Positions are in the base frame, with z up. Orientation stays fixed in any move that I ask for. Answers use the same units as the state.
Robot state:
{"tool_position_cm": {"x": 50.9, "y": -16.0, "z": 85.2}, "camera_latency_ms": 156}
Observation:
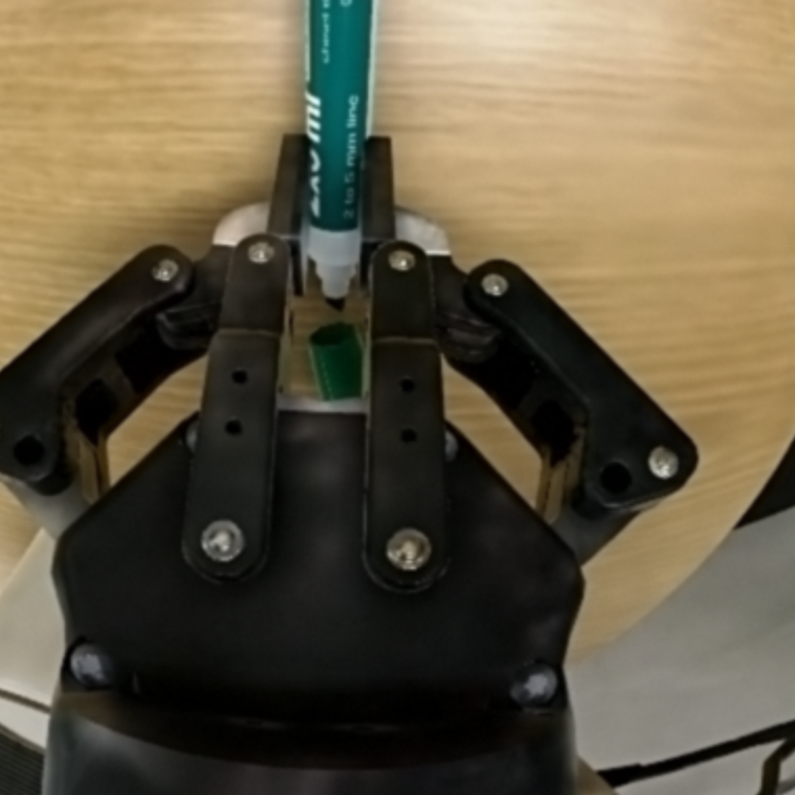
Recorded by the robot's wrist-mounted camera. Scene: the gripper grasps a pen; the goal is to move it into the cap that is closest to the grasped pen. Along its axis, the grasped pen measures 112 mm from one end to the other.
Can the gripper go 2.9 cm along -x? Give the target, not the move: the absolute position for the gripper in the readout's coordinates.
{"x": 48.0, "y": -16.0, "z": 85.2}
